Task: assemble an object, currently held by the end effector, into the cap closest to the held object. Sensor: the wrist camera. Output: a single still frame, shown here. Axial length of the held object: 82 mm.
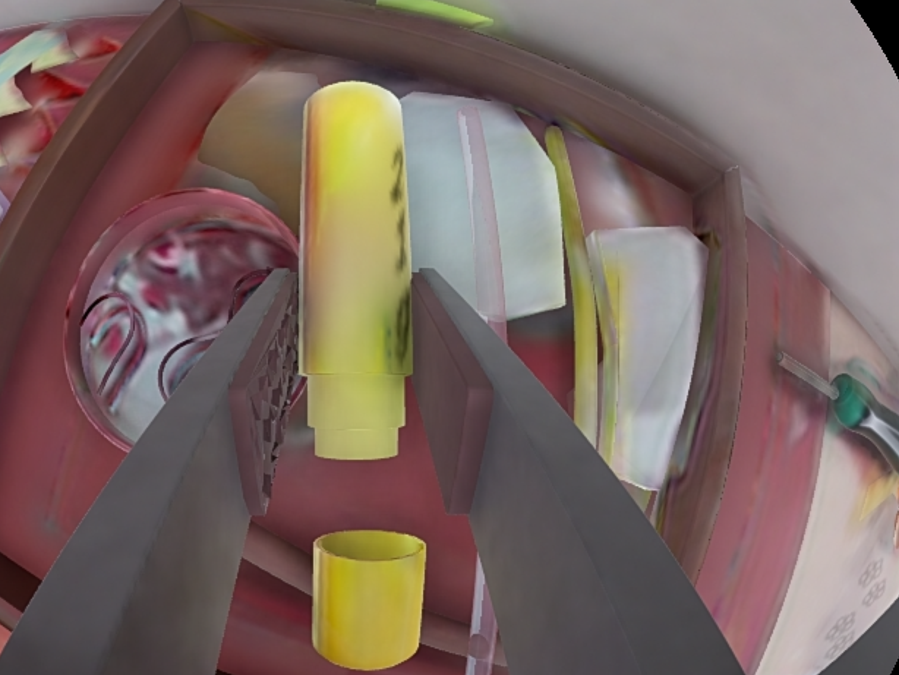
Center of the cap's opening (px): (370, 544)
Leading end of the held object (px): (356, 453)
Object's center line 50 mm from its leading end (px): (354, 222)
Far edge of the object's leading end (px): (357, 448)
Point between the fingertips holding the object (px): (354, 312)
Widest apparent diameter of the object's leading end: 82 px
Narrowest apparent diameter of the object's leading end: 11 px
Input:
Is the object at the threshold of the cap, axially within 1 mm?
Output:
No
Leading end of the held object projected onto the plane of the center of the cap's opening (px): (353, 545)
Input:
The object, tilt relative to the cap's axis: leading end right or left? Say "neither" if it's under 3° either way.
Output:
neither
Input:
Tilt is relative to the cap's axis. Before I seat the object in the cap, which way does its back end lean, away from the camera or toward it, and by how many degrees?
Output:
Toward the camera, by 3 degrees.
